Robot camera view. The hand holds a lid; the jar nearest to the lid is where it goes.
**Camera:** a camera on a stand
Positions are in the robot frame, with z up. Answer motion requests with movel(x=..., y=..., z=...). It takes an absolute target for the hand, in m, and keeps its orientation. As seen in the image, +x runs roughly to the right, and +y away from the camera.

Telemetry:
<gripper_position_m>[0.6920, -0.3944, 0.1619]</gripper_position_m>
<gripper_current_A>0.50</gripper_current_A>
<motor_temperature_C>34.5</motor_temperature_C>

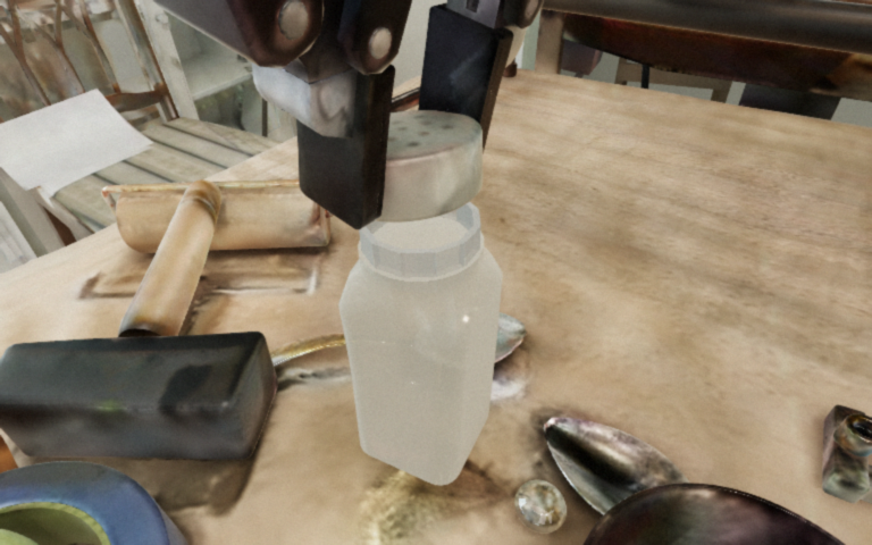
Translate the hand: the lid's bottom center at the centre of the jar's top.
movel(x=0.6944, y=-0.3933, z=0.1516)

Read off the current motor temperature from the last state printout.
34.5 C
